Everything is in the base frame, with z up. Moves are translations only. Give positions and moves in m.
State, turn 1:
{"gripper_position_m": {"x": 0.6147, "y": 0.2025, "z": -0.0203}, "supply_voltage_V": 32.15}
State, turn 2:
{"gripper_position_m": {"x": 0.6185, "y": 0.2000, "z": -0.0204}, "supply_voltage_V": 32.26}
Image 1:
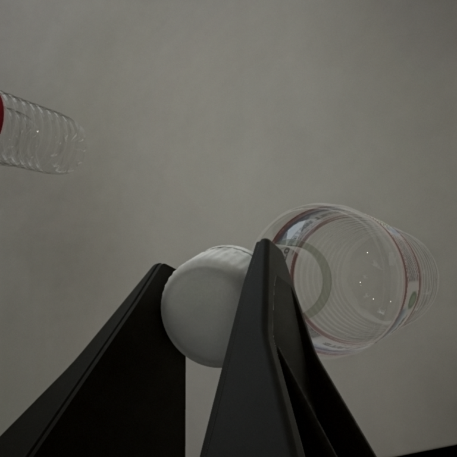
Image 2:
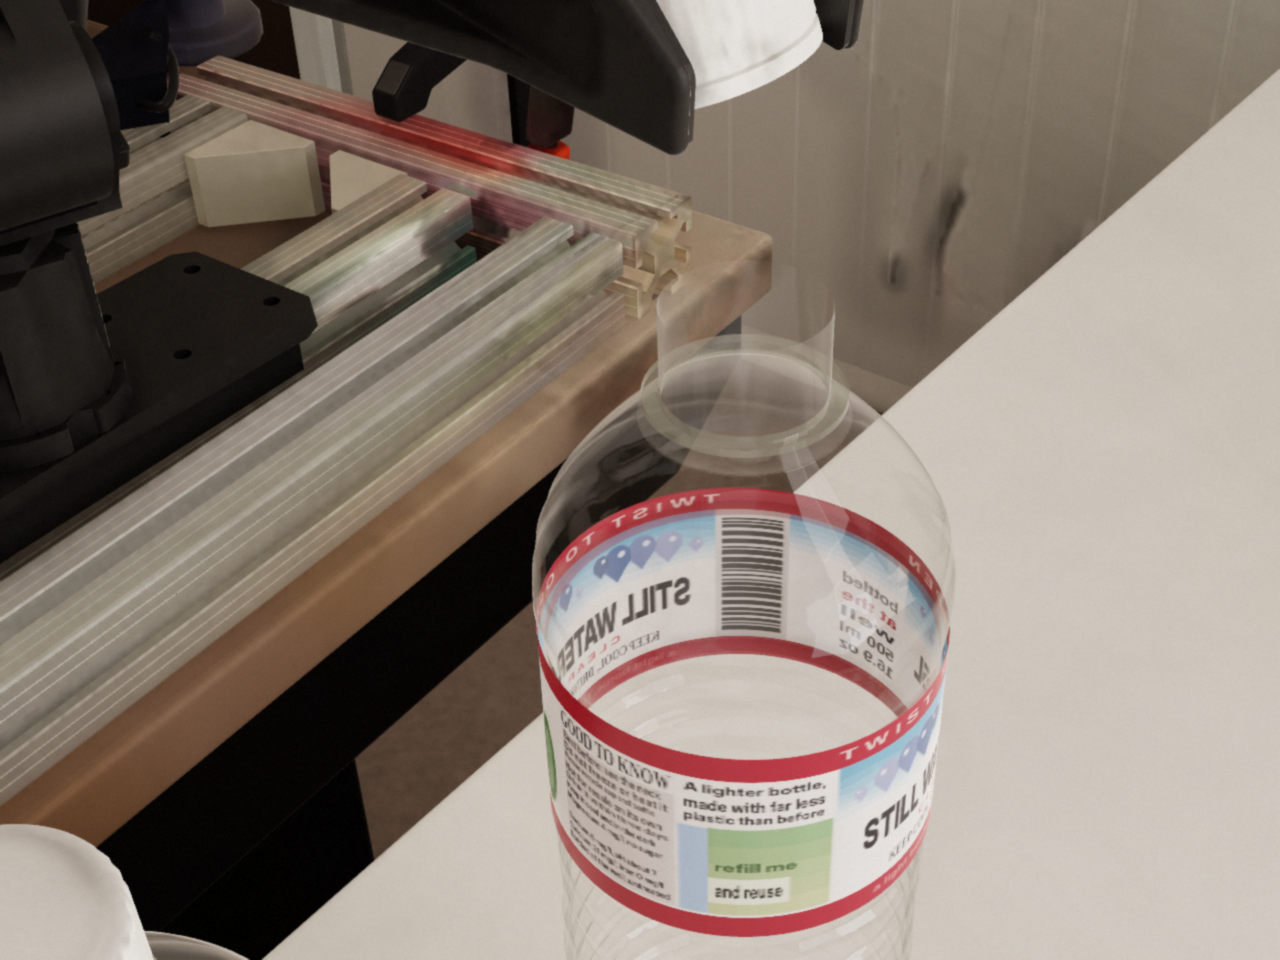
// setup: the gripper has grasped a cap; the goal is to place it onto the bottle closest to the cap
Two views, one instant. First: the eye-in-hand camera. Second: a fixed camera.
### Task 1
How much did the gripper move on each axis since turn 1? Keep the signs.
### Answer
{"x": 0.0038, "y": -0.0025, "z": -0.0001}

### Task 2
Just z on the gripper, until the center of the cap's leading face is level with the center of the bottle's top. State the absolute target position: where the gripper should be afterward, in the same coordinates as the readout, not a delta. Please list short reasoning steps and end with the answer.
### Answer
Now at {"x": 0.6185, "y": 0.2000, "z": -0.0204}
Move by {"x": 0.0000, "y": 0.0000, "z": -0.0473}
x: 0.6185 + 0.0000 = 0.6185
y: 0.2000 + 0.0000 = 0.2000
z: -0.0204 - 0.0473 = -0.0677
=> {"x": 0.6185, "y": 0.2000, "z": -0.0677}
